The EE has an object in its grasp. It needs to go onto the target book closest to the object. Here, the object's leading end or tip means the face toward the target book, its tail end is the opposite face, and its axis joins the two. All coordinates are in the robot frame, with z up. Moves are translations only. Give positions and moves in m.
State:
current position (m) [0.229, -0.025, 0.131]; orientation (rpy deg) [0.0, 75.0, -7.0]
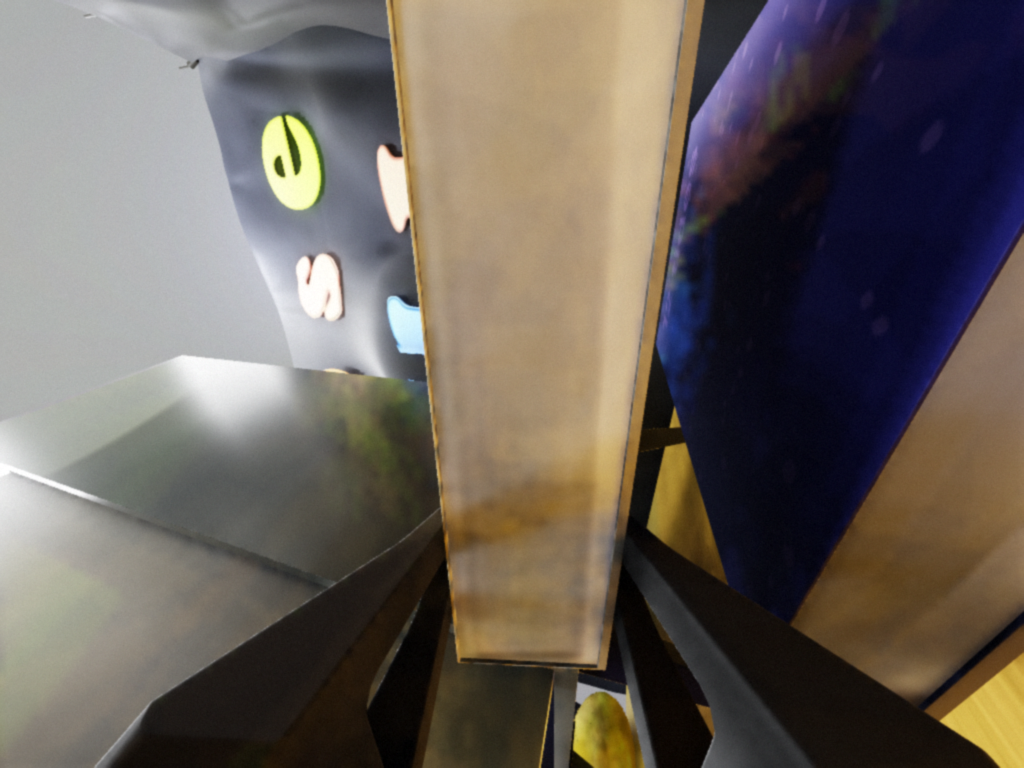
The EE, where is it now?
[0.229, -0.025, 0.131]

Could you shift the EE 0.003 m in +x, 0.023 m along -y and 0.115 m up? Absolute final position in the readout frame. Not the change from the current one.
[0.232, -0.048, 0.246]
